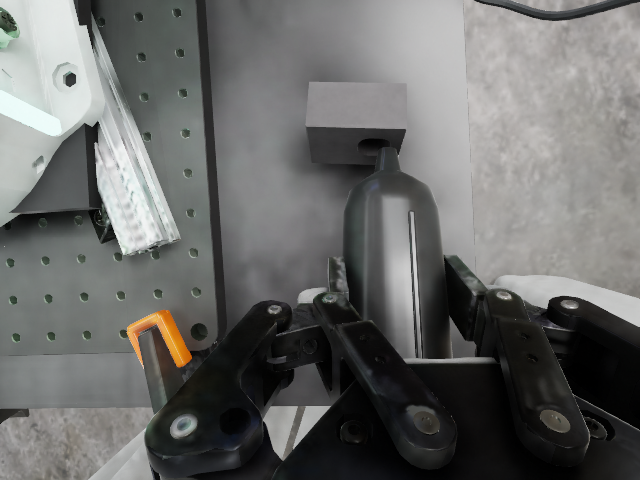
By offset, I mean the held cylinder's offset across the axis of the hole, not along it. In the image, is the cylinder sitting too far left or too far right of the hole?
Right
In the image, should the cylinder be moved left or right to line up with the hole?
Left
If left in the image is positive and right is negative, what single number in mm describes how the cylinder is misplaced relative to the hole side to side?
-6.7 mm
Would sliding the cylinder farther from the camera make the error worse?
No
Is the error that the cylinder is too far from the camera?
No
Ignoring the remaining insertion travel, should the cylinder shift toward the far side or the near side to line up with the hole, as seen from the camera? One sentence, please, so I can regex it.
It should shift toward the far side.
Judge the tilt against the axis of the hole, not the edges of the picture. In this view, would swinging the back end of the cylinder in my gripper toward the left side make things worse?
No
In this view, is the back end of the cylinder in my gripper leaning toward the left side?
No
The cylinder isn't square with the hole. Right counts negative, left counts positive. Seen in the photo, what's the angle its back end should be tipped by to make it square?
2.0°
